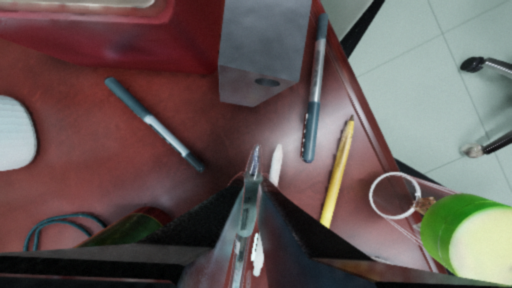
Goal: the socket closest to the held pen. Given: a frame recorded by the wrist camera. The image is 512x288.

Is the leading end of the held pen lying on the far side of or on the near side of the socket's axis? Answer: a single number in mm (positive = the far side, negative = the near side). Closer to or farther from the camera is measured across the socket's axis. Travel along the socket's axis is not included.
0.1

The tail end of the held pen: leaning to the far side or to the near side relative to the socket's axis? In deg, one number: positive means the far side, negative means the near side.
16

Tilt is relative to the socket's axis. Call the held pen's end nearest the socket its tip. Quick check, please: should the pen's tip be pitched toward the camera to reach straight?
No

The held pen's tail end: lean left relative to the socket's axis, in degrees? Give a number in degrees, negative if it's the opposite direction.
1
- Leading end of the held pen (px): [257, 144]
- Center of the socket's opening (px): [267, 82]
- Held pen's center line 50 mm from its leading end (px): [245, 222]
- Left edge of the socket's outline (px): [254, 81]
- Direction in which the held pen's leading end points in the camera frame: [0.14, -0.93, -0.35]
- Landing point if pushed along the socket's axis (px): [266, 82]
